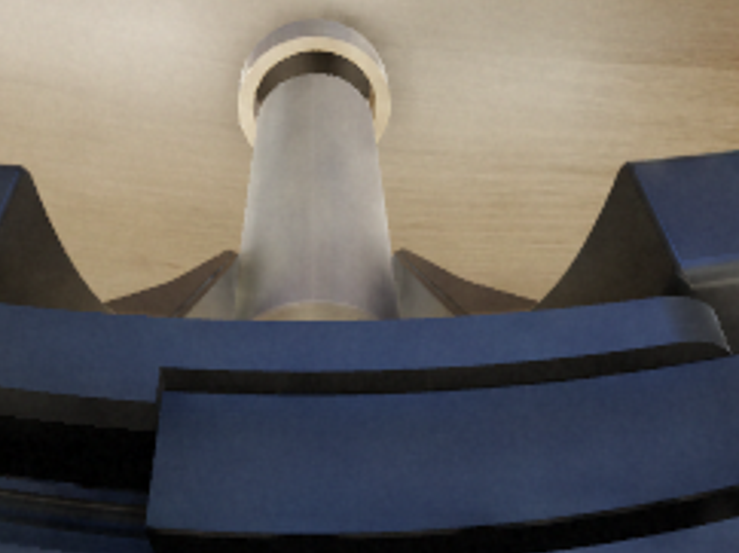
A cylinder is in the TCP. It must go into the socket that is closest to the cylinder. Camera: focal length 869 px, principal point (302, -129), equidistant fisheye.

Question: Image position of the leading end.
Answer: (315, 124)
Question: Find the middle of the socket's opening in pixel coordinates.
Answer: (314, 107)
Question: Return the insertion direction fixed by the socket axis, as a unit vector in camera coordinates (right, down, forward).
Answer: [-0.01, -0.15, 0.99]
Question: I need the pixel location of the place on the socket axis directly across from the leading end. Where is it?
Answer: (315, 124)
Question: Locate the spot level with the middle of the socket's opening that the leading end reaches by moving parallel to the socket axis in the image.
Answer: (314, 108)
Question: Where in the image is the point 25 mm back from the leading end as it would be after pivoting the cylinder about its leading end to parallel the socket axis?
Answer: (318, 170)
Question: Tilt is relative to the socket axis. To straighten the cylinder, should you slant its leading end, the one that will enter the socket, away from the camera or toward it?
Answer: away
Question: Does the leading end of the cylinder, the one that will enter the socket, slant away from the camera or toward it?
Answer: toward
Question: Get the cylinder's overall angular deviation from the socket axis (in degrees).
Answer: 2.8
